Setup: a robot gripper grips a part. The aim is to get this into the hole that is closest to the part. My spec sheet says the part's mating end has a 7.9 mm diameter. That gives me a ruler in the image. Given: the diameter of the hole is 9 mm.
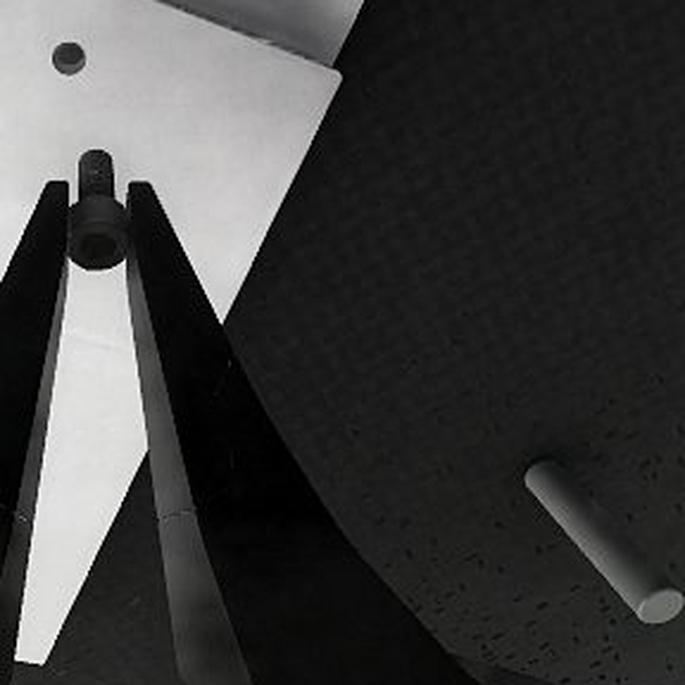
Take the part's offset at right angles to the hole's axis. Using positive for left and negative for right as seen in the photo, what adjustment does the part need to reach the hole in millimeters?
+5.8 mm
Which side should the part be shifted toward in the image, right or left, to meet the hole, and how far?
Left, 5.8 mm
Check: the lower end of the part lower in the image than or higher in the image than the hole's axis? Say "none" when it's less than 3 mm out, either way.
Lower
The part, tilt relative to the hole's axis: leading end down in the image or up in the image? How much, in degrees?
Up, 12°
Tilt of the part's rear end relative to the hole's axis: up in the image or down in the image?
Down
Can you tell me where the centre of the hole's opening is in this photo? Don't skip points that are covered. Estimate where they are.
[69, 58]
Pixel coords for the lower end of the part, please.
[95, 162]
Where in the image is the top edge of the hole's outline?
[68, 42]
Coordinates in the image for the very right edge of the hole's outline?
[85, 58]
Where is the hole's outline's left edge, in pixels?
[52, 58]
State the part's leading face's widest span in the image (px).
34 px
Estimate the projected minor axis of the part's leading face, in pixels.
28 px
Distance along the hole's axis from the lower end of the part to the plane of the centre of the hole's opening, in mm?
Hard to tell when looking along the axis: probably 17 to 34 mm. A look from the side would settle it.
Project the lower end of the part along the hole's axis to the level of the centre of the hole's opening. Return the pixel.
[91, 124]
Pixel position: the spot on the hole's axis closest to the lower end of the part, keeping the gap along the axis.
[68, 83]
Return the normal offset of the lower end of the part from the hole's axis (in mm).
19.6 mm
